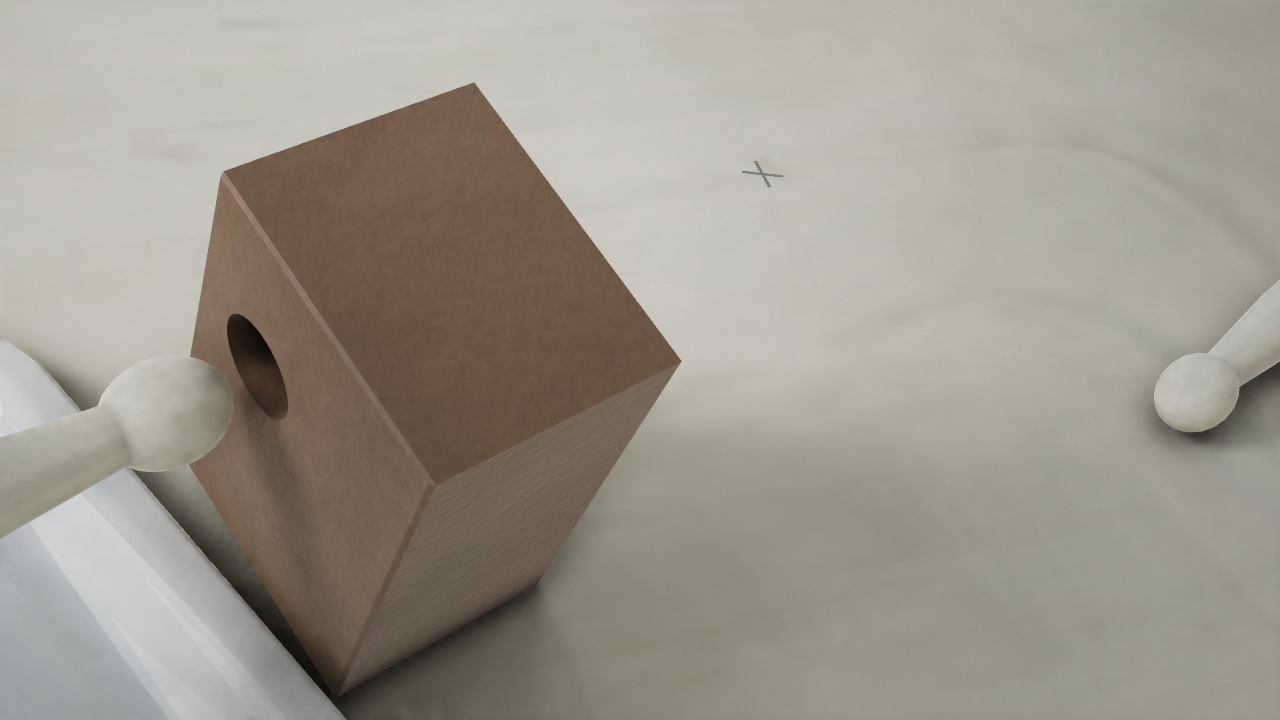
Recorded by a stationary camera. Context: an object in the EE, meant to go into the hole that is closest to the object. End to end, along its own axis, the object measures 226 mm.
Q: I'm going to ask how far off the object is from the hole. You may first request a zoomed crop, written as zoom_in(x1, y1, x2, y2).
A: zoom_in(0, 180, 370, 550)
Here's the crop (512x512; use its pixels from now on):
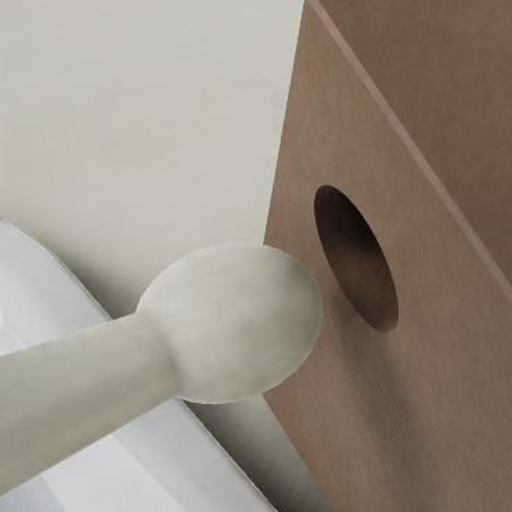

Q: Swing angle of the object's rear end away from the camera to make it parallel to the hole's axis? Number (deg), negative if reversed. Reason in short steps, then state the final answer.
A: If it were straight, the object would be seen about 71° from end-on
It's seen about 71° from end-on
Its rear end leans 71 - 71 = 0°
So: 0

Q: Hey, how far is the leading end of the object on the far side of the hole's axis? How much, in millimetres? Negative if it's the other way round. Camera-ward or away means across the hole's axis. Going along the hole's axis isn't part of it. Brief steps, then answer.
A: Leading end at (314, 284), hole at (355, 259)
Gap along the axis ≈ 3.1 mm
Pushed straight in, it lands at (341, 273)
Its miss has a component of 18.8 px away from the camera
Scale that way ≈ 3.44 px/mm
Offset = 18.8 / 3.44 = 5.5 mm
So: 5.5

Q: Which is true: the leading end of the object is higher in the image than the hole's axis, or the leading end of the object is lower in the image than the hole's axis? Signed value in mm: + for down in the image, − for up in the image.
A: 0.7

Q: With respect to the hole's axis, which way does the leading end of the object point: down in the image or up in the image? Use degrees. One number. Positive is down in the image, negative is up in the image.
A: 0
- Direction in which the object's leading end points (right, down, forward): [0.76, -0.38, 0.53]
